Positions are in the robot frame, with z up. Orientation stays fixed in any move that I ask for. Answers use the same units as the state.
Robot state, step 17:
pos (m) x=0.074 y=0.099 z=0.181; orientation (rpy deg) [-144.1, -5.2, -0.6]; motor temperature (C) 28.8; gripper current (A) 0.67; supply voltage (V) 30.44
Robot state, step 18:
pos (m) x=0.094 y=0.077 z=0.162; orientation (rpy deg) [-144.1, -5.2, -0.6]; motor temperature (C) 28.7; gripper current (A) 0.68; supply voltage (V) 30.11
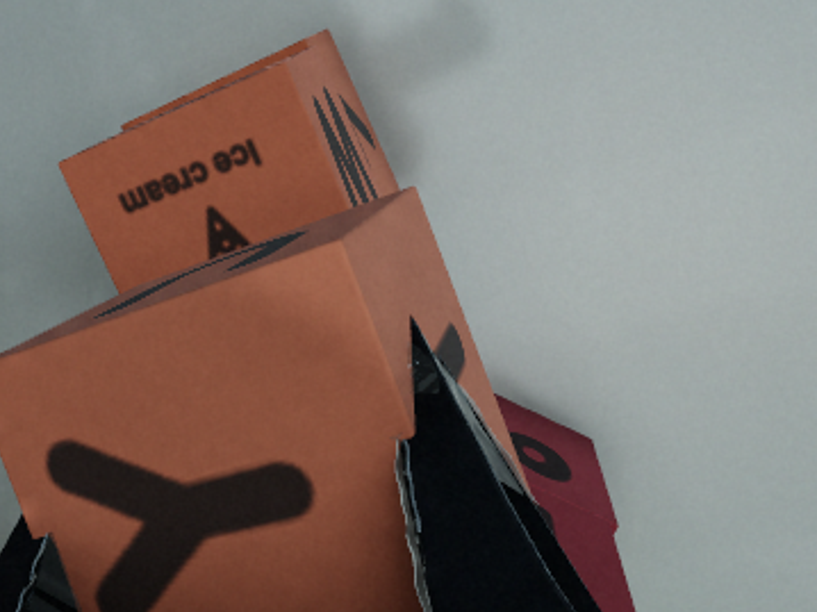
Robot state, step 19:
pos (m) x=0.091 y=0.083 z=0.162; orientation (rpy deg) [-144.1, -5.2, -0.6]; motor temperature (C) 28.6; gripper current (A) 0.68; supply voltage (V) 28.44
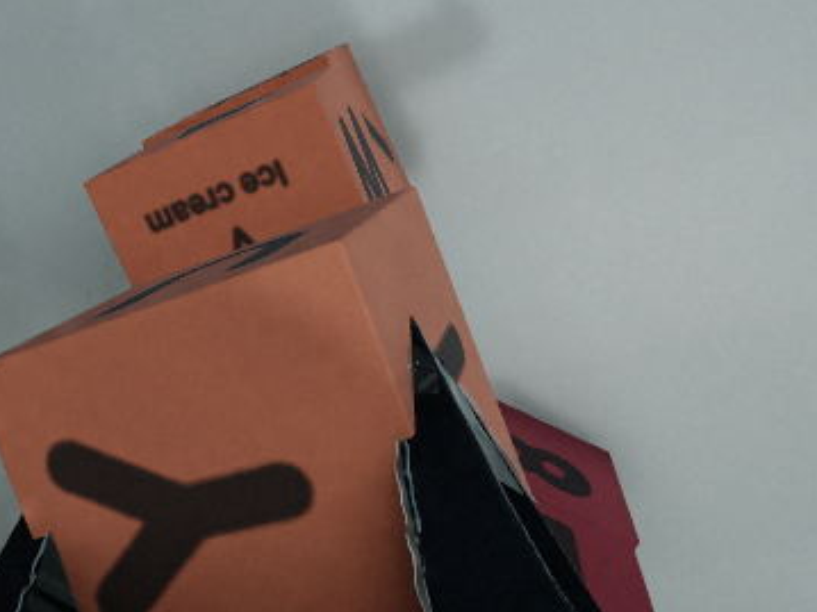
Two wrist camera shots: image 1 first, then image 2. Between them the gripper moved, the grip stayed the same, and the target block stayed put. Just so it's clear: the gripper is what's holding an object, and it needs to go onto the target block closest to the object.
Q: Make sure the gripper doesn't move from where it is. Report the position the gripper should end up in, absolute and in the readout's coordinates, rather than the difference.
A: x=0.091 y=0.083 z=0.162
